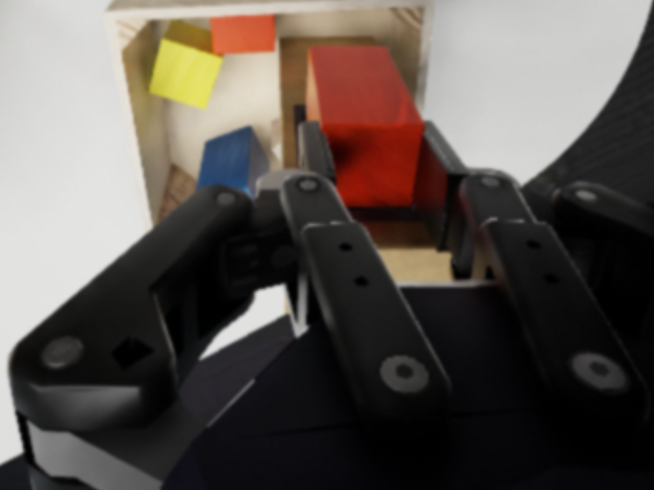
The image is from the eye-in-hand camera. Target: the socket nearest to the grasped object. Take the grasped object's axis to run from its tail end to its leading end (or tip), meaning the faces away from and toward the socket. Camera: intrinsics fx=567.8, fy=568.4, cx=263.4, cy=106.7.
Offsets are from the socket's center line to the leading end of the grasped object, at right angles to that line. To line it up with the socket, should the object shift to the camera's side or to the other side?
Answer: the other side
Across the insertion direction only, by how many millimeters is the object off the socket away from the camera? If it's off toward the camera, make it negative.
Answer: -1.8 mm
